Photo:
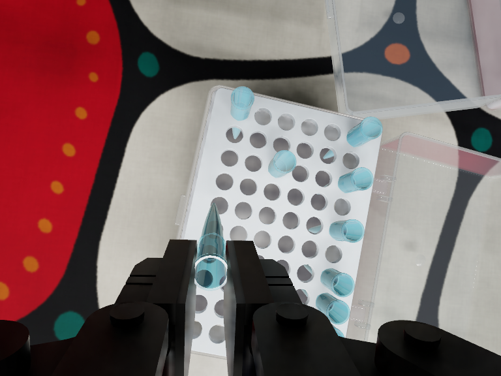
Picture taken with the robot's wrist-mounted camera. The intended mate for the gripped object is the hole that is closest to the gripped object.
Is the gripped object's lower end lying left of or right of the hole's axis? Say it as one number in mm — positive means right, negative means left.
-2.5
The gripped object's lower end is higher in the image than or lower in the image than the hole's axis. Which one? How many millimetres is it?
0.1 mm higher
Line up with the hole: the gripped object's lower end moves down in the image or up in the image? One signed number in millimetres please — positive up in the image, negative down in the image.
-0.1
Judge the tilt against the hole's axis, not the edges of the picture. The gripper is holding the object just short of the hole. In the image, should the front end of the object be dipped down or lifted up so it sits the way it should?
down
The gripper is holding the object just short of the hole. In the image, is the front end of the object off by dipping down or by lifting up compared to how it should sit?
up
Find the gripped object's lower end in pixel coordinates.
(213, 204)
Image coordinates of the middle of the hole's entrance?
(219, 205)
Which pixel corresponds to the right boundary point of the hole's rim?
(228, 205)
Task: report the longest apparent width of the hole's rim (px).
18
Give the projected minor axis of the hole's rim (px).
17
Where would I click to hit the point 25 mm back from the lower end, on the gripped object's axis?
(213, 220)
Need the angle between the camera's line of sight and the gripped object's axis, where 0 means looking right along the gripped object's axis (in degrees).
13
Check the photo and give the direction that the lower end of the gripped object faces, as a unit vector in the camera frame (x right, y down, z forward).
[-0.08, -0.19, 0.98]
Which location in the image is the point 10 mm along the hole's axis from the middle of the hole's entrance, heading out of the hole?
(220, 204)
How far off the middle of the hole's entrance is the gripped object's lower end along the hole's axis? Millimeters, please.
Unclear when looking along the axis: about 0 to 15 mm. A look from the side would settle it.
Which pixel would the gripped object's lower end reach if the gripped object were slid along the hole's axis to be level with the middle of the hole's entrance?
(213, 205)
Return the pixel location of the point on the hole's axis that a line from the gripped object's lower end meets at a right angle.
(219, 204)
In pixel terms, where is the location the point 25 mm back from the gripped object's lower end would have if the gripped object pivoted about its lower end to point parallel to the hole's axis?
(214, 201)
